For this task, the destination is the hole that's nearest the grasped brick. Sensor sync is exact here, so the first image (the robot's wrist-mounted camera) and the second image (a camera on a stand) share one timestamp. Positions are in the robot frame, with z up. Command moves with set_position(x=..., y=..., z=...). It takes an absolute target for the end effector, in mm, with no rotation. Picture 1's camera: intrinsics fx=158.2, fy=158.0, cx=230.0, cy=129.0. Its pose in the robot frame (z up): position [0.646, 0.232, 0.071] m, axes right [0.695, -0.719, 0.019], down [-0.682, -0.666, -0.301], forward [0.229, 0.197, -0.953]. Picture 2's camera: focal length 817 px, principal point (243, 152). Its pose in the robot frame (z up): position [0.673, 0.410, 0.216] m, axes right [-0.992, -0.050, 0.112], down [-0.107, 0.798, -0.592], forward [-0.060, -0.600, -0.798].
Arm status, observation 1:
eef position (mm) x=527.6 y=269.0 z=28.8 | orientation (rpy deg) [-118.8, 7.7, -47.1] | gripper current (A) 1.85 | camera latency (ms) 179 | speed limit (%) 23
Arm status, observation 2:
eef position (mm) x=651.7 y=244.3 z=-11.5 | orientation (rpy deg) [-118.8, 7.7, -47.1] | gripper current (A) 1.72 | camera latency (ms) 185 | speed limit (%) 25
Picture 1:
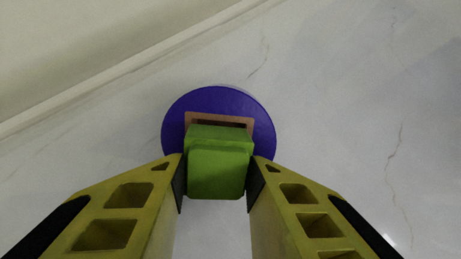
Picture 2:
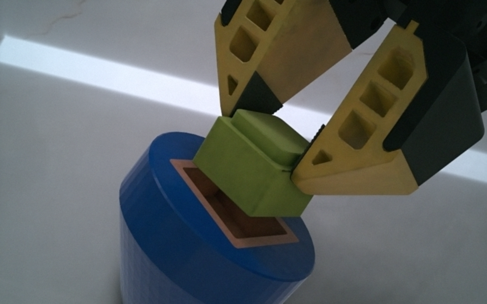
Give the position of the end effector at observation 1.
x=527.6 y=269.0 z=28.8
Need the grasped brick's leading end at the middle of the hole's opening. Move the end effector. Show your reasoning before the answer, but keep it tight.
Now at x=651.7 y=244.3 z=-11.5
Move by x=3.1 y=2.4 z=-4.7
x: 651.7 + 3.1 = 654.8
y: 244.3 + 2.4 = 246.7
z: -11.5 - 4.7 = -16.2
=> set_position(x=654.8, y=246.7, z=-16.2)
